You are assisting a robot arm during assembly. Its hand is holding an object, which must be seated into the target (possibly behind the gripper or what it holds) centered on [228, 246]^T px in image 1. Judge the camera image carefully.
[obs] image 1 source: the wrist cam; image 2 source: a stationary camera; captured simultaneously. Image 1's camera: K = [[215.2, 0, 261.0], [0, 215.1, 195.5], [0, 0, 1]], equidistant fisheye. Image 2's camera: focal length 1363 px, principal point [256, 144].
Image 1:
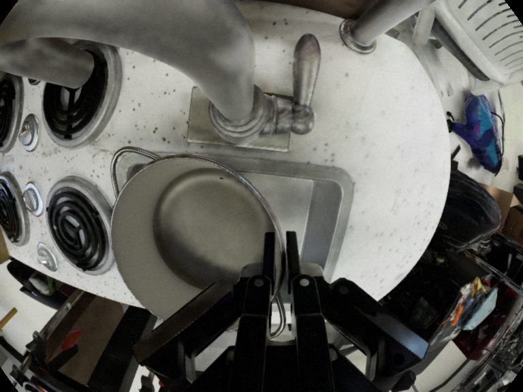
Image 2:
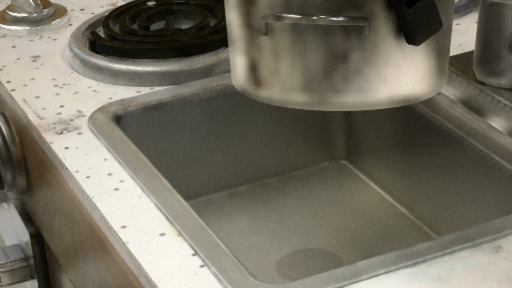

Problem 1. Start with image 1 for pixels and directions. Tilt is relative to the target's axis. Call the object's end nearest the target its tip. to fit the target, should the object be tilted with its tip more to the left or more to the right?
left
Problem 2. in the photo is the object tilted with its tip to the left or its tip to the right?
right
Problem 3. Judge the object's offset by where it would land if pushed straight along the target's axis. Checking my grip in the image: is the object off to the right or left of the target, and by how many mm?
Left, 19 mm
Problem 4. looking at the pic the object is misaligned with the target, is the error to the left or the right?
to the left
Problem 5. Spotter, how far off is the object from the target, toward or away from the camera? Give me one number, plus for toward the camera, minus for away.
+22 mm
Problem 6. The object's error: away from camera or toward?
Toward the camera.
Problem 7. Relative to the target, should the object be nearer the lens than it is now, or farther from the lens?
Farther
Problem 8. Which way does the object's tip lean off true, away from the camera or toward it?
Away
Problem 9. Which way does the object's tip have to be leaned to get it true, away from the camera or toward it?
Toward
